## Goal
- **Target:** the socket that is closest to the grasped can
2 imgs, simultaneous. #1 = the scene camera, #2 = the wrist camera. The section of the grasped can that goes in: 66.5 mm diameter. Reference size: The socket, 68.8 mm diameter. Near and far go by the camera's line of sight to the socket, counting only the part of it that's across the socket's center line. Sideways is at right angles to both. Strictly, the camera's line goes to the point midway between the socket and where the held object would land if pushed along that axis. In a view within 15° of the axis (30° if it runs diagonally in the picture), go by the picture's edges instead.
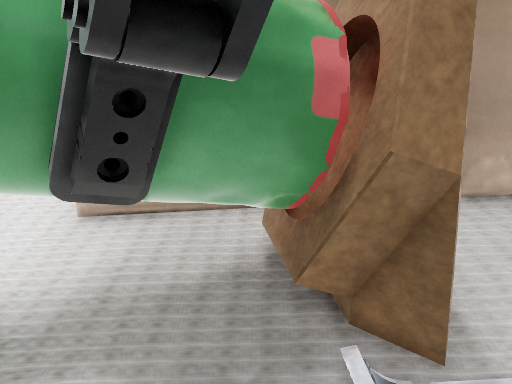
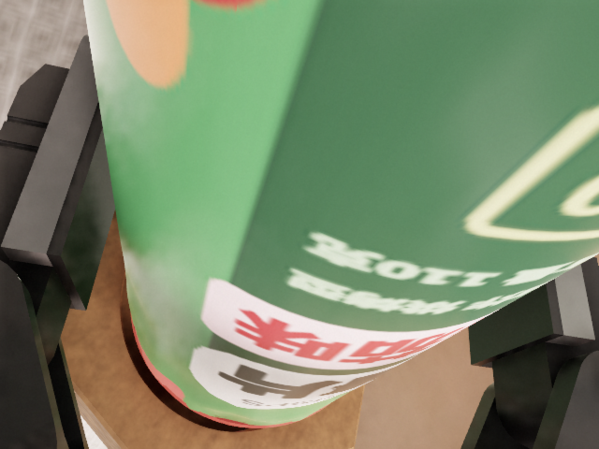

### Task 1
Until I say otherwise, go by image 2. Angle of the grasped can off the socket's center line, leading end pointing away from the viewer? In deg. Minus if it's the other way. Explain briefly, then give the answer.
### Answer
Leading end at (257, 299)
50 mm back along its center line: (301, 212)
If it were straight, that would be at (366, 242)
The difference has a component of 36.3 px toward the viewer
At about 3.97 px/mm, that's 36.3 / 3.97 = 9.1 mm
Its tail end leans asin(9.1 / 50) = 10° that way, so its leading end points away from the viewer
Answer: 10
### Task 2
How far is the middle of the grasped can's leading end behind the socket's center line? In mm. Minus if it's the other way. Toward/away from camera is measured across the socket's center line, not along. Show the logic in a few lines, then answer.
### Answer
Image 2: leading end at (257, 299), socket at (241, 305)
Image 1: leading end at (293, 106), socket at (323, 118)
Let g be the gap along the axis, d the offset away from image 2's camera, and s the offset downward in image 2
s ≈ 0.5 mm
In image 2 it looks 4.7 mm out along the axis: 0.45 g + 0.89 d = 4.7
In image 1 it looks 10.6 mm out along the axis: 0.95 g + 0.3 d + 0.08 s = 10.6
Solving: g = 11.2 mm, d = -0.4 mm
Answer: -0.4
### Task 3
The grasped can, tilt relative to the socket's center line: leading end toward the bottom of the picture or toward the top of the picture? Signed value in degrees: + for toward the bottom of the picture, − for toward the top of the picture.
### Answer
13
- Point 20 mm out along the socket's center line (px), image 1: (267, 99)
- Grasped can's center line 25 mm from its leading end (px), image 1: (220, 95)
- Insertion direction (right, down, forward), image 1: [0.93, 0.28, 0.24]
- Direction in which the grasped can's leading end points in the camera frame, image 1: [0.90, 0.06, 0.43]
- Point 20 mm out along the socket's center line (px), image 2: (272, 289)
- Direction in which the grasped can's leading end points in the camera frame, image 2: [-0.24, 0.46, 0.86]
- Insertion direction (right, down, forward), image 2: [-0.49, 0.34, 0.80]
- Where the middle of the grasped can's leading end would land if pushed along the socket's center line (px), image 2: (241, 307)
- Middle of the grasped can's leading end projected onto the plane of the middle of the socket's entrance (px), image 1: (324, 116)
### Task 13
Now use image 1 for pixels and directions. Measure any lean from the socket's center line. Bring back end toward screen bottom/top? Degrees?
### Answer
Toward screen top, 9°
